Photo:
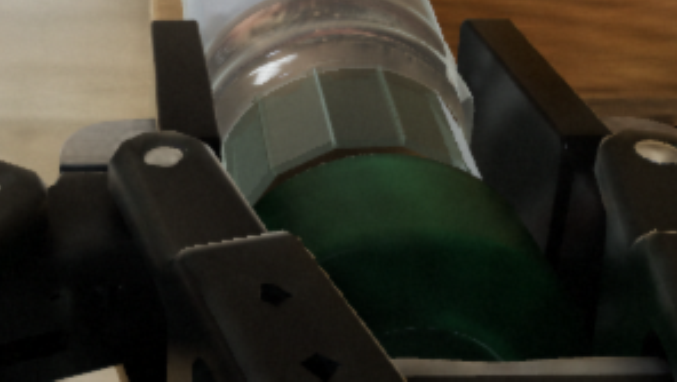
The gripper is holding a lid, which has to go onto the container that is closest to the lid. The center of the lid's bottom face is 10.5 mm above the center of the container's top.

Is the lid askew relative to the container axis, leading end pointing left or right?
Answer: left
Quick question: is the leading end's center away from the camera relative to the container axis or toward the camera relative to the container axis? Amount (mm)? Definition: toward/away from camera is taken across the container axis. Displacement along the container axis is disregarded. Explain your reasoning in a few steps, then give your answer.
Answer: Leading end at [374, 291], container at [360, 236]
Gap along the axis ≈ 10.5 mm
Pushed straight on, it lands at [357, 227]
Its miss has a component of 9.9 px toward the camera
Scale that way ≈ 5.49 px/mm
Offset = 9.9 / 5.49 = 1.8 mm
Answer: toward, 1.8 mm
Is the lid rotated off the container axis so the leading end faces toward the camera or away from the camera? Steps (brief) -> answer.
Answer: If it were straight, the lid would be seen about 50° from end-on
It's seen about 41° from end-on
Its tail end leans 50 - 41 = 9° toward the camera, so its leading end points away from the camera
Answer: away
